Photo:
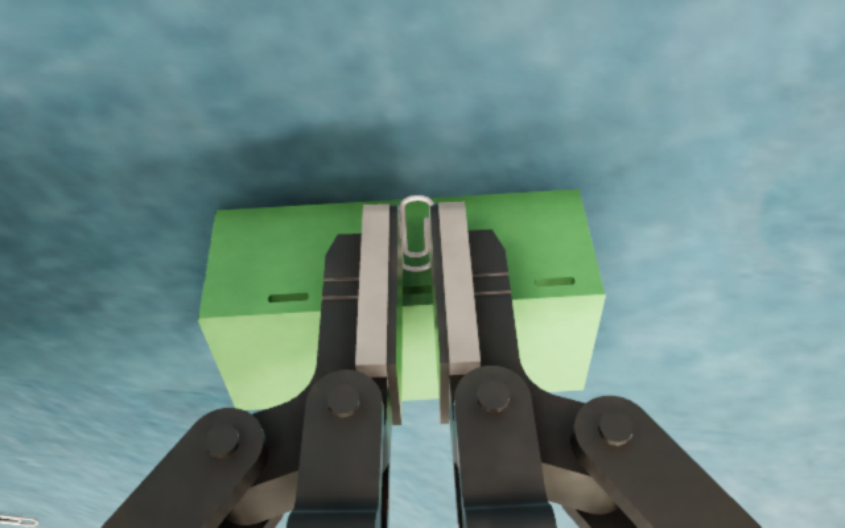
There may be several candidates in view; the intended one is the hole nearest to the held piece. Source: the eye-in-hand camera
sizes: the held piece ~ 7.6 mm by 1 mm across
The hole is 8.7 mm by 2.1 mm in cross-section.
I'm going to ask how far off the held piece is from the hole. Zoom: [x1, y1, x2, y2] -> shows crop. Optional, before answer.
[320, 140, 520, 340]
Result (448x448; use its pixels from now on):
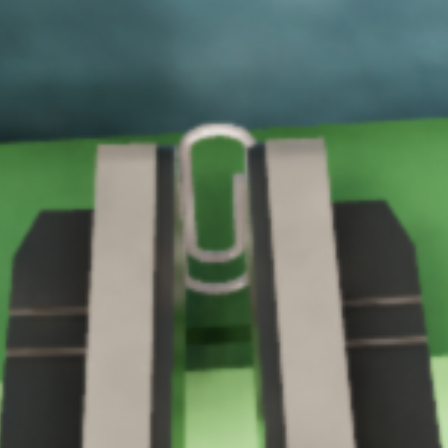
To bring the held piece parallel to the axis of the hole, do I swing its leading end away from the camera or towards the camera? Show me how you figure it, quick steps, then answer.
If it were straight, the held piece would be seen about 39° from end-on
It's seen about 28° from end-on
Its rear end leans 39 - 28 = 11° towards the camera, so its leading end points away from the camera
Answer: Towards
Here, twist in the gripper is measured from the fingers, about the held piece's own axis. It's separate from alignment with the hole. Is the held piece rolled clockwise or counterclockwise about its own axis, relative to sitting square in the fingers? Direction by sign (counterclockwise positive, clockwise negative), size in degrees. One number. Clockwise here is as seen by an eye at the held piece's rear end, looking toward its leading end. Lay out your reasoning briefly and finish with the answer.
Across its leading end, its midline runs from (187, 292) to (248, 289)
Square in the fingers, that would run from (187, 291) to (248, 289)
So it's rolled about 1° counterclockwise
Answer: 1
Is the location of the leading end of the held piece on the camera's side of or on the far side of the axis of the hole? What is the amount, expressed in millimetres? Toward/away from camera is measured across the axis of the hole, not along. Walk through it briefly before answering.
Leading end at (218, 290), hole at (228, 334)
Gap along the axis ≈ 0.6 mm
Pushed straight in, it lands at (218, 294)
Its miss has a component of 40.3 px away from the camera
Scale that way ≈ 8.05 px/mm
Offset = 40.3 / 8.05 = 5.0 mm
Answer: 5.0 mm to the far side
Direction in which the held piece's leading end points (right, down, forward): [0.02, 0.48, 0.88]
